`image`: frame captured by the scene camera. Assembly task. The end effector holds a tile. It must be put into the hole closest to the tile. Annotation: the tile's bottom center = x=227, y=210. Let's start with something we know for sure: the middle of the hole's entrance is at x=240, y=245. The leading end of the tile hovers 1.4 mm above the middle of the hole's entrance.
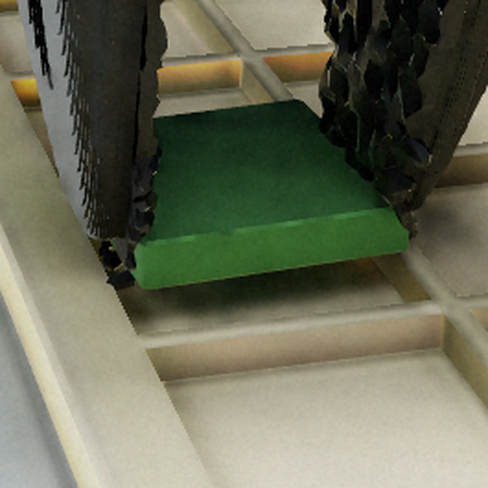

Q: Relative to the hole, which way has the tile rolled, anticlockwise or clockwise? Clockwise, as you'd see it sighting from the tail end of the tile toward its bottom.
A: Anticlockwise
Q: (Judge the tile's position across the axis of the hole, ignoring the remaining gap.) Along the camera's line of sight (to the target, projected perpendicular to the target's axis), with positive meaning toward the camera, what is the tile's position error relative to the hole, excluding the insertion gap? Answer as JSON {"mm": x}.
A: {"mm": -4}
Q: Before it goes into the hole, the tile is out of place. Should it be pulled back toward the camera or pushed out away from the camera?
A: Pulled back
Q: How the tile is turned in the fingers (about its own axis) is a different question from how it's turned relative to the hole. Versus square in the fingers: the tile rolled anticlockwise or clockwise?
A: Anticlockwise
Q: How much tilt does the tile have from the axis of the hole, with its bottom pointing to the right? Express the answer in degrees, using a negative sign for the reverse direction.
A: 1
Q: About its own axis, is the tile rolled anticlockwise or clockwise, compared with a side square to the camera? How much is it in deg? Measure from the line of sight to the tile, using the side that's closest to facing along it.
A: Anticlockwise, 22°
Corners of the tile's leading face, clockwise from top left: x=59, y=171, x=300, y=139, x=411, y=252, x=142, y=292
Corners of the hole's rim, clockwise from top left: x=64, y=195, x=329, y=169, x=436, y=301, x=136, y=335
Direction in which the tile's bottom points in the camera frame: [0.02, 0.93, 0.37]
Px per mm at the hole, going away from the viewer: 5.0
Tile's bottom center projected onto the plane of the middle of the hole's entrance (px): x=227, y=223
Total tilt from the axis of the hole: 1°
